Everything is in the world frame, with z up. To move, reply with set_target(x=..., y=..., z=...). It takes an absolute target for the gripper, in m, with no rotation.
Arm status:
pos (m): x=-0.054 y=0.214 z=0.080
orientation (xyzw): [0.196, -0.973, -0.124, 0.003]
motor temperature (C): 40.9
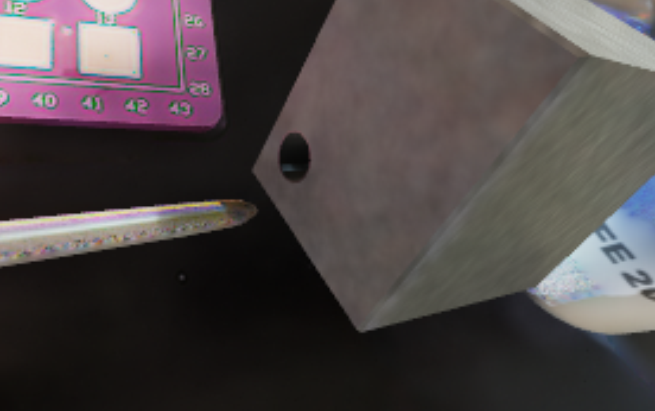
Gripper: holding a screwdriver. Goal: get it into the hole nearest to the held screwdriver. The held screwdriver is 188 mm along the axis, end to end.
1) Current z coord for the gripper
0.080 m

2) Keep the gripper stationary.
set_target(x=-0.054, y=0.214, z=0.080)
